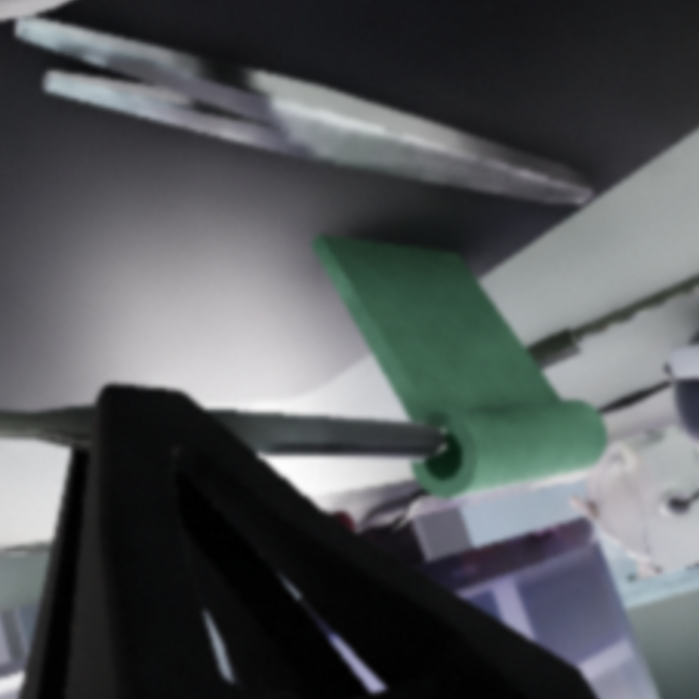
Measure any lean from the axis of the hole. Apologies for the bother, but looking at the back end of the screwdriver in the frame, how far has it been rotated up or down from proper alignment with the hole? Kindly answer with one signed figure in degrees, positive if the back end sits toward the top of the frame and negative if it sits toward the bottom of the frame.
+6°
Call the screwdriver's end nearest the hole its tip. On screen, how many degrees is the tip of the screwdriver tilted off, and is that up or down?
6°, down
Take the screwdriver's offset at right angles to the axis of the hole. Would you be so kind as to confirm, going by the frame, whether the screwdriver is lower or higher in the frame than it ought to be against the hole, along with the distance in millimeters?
Higher, 3.1 mm
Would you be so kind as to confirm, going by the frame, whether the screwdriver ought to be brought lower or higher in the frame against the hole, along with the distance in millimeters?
Lower, 3.1 mm
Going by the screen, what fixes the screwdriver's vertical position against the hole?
Bring it lower
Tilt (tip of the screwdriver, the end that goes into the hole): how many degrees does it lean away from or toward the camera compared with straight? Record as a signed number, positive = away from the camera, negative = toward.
2°
